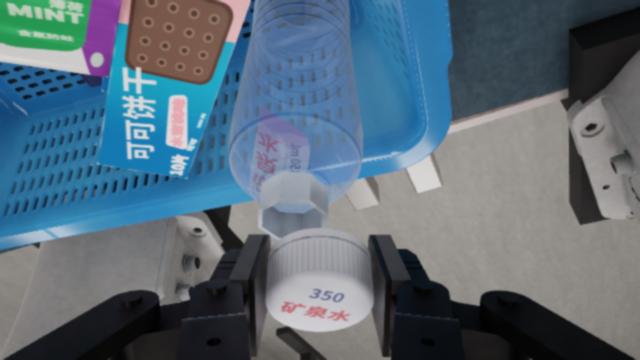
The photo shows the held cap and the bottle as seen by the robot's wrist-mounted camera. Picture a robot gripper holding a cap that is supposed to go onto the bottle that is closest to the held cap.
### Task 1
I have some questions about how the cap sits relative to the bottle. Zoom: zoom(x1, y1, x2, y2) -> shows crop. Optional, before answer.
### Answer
zoom(190, 80, 420, 310)
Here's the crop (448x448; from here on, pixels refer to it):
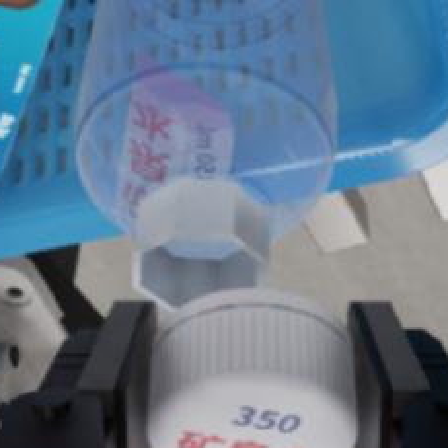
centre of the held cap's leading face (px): (252, 350)
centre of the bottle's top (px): (200, 274)
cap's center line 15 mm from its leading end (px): (252, 430)
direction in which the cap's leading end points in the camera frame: [-0.01, -0.70, 0.72]
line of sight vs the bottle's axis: 52.7°
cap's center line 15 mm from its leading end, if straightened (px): (252, 433)
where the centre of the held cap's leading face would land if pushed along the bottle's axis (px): (251, 238)

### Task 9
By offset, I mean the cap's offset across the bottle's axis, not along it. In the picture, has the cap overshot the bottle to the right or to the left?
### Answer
It has overshot to the right.

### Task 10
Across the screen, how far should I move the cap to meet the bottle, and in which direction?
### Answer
9 mm to the left

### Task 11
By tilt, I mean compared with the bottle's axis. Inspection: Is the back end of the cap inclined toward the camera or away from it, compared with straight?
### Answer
The back end is inclined 3.4° toward the camera.

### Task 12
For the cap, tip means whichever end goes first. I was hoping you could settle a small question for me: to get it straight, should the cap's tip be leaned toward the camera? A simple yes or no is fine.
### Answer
Yes

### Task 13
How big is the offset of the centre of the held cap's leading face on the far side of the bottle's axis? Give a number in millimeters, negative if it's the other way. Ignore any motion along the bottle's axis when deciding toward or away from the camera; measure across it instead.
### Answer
-11
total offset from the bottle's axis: 15 mm
